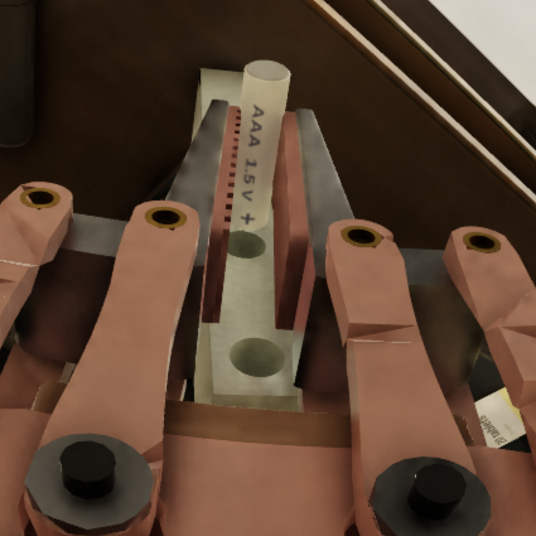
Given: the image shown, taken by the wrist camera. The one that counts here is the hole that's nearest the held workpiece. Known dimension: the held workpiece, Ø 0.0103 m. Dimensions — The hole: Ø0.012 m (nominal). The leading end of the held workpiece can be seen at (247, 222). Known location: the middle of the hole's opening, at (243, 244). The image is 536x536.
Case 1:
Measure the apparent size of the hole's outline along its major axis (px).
46

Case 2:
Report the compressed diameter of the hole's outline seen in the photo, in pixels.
27

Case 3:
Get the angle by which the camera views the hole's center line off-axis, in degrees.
53

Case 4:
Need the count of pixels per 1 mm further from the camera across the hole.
2.2

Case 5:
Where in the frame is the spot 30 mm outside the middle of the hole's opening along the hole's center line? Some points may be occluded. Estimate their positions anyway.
(259, 147)

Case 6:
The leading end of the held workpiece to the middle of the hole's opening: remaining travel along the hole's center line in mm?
8.4 mm

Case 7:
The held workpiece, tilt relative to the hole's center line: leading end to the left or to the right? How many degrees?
1° right

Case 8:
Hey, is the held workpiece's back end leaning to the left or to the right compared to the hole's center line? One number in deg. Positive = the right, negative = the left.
-1

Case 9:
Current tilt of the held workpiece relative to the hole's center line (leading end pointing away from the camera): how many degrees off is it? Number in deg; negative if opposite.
4

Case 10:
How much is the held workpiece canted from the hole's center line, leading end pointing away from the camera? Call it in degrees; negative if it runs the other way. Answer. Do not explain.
4

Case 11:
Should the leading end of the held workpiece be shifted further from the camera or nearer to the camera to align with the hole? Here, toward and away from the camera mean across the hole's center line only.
further
